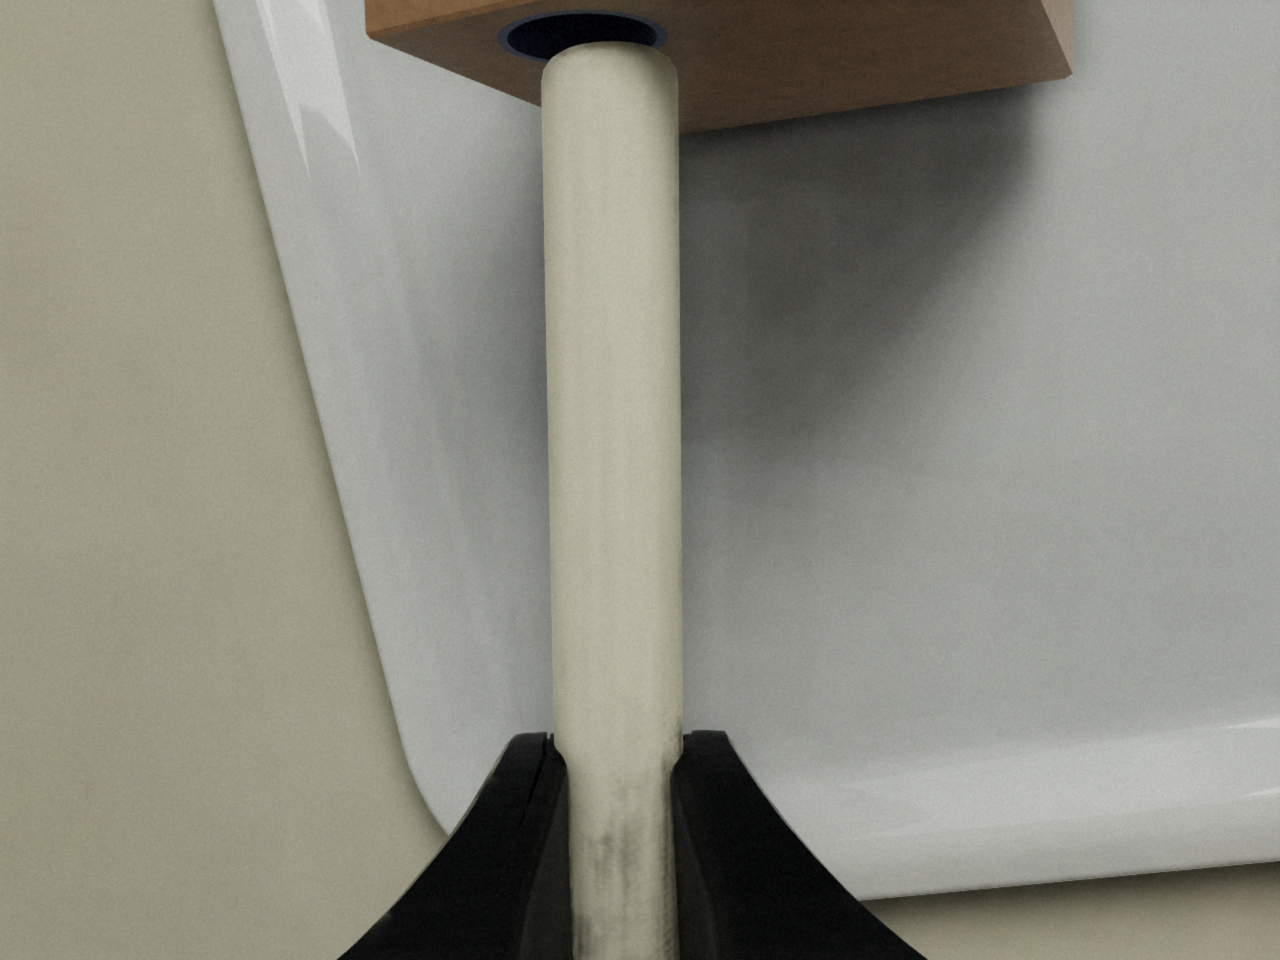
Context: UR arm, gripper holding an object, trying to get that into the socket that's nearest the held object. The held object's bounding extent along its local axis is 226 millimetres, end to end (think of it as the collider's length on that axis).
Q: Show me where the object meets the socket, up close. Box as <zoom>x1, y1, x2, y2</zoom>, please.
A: <zoom>280, 0, 890, 610</zoom>
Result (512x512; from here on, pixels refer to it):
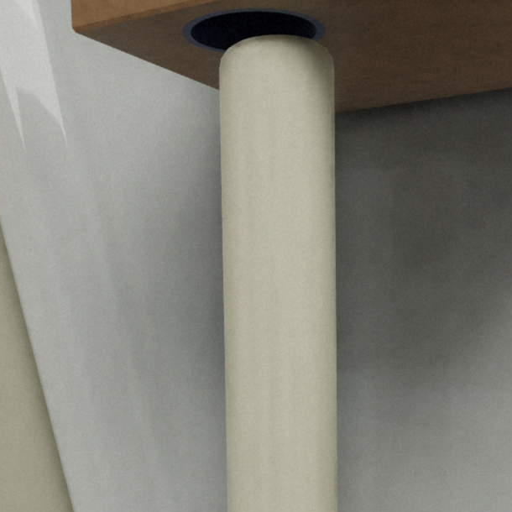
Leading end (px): (276, 46)
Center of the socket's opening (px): (253, 33)
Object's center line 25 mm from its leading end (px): (279, 249)
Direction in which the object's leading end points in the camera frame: [-0.01, -1.00, -0.09]
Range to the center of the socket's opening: 12.2 cm
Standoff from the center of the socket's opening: 3 mm
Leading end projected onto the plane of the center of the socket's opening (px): (275, 23)

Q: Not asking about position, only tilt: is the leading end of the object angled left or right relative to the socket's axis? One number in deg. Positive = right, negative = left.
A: 0.4

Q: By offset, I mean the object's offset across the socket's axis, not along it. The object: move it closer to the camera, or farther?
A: Farther

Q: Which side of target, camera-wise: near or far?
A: Near.
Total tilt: 0.5 degrees
